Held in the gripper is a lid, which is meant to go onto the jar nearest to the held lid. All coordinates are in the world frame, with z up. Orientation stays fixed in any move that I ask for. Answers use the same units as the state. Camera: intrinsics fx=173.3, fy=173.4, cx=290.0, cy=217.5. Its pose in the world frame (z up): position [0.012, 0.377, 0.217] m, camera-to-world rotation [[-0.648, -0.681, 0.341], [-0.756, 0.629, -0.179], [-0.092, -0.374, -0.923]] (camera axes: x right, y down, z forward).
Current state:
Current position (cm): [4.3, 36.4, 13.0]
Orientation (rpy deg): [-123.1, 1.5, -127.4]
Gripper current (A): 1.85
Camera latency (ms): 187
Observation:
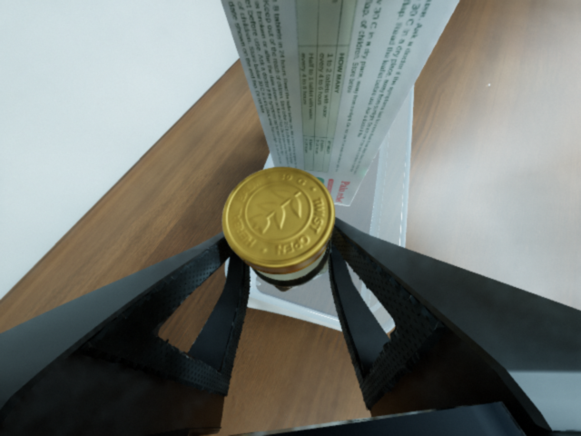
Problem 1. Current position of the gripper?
[4.3, 36.4, 13.0]
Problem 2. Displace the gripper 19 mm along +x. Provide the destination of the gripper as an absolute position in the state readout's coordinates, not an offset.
[6.2, 36.4, 13.0]
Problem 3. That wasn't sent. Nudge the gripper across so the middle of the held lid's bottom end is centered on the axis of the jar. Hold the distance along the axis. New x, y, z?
[3.9, 36.6, 13.0]
